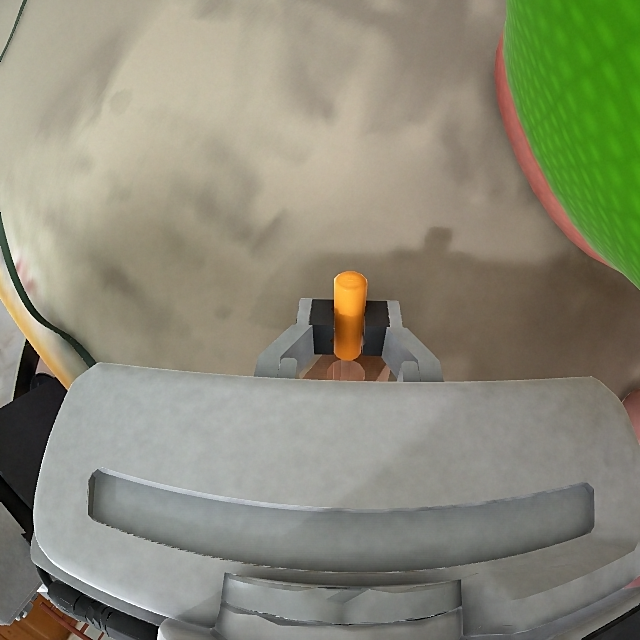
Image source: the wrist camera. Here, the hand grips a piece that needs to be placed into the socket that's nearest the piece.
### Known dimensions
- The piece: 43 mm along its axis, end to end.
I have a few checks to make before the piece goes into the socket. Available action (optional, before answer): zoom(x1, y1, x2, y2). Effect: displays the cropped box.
zoom(250, 220, 430, 400)
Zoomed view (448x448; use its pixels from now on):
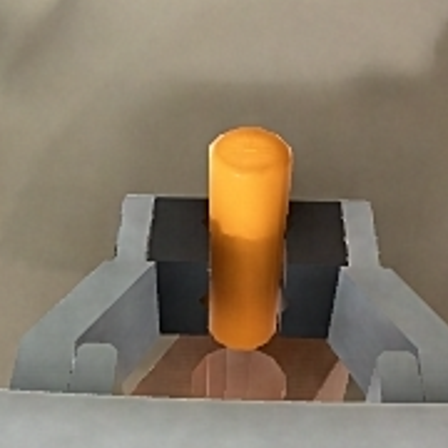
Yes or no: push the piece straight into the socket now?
No. Move the piece 8.6 mm to the near side. Then guide it straight in.
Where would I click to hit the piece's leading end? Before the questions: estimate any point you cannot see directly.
x=242, y=327
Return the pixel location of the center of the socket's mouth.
x=238, y=383
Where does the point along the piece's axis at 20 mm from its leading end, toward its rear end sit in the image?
x=245, y=254
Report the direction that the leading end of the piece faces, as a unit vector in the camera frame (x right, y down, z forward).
[0.03, 0.69, 0.72]
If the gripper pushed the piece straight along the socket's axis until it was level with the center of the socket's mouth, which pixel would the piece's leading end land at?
x=240, y=347
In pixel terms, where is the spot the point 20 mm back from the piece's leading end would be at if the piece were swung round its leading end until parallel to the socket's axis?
x=246, y=253
